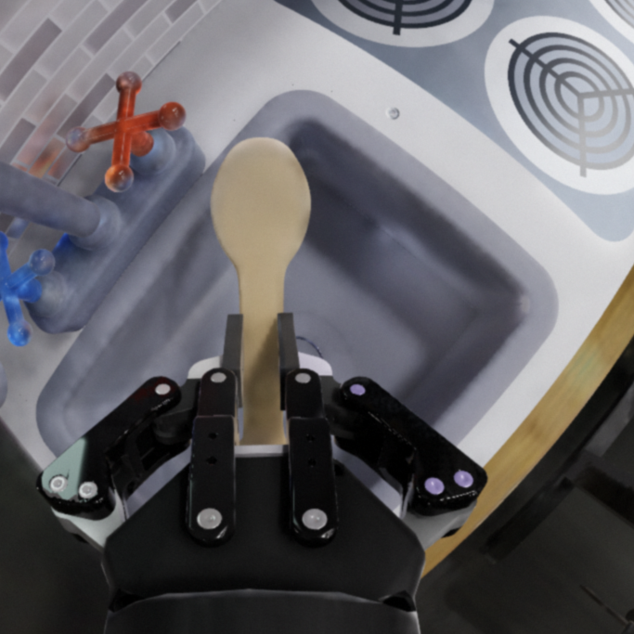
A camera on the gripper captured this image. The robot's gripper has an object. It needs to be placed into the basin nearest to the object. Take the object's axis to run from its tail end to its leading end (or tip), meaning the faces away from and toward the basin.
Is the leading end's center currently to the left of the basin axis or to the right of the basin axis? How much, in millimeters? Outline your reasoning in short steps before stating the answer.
Leading end at [267, 318], basin at [267, 371]
Gap along the axis ≈ 17.7 mm
Pushed straight in, it lands at [274, 319]
Its miss has a component of 7.0 px right
Scale that way ≈ 2.04 px/mm
Offset = 7.0 / 2.04 = 3.4 mm
Final answer: 3.4 mm right

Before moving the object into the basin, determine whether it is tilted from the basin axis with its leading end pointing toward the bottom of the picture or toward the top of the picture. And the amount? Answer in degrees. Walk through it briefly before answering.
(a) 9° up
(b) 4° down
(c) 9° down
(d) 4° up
Leading end at [267, 318]
10 mm back along its center line: [267, 321]
If it were straight, that would be at [262, 317]
The difference has a component of 3.7 px toward the bottom of the picture
At about 2.39 px/mm, that's 3.7 / 2.39 = 1.5 mm
Its tail end leans asin(1.5 / 10) = 9° that way, so its leading end points toward the top of the picture
Final answer: a

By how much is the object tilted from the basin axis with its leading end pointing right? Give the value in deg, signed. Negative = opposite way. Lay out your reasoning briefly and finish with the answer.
Leading end at [267, 318]
10 mm back along its center line: [267, 321]
If it were straight, that would be at [262, 317]
The difference has a component of 4.5 px right
At about 2.34 px/mm, that's 4.5 / 2.34 = 1.9 mm
Its tail end leans asin(1.9 / 10) = 11° that way, so its leading end points left
Final answer: -11

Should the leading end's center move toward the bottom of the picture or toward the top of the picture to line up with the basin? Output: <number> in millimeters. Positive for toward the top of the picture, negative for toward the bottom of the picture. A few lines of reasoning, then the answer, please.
Leading end at [267, 318], basin at [267, 371]
Gap along the axis ≈ 17.7 mm
Pushed straight in, it lands at [274, 319]
Its miss has a component of 52.1 px toward the top of the picture
Scale that way ≈ 2.08 px/mm
Offset = 52.1 / 2.08 = 25.0 mm
Final answer: -25.0
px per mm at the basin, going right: 2.0
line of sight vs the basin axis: 13°
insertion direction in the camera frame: [0.17, 0.03, 0.98]
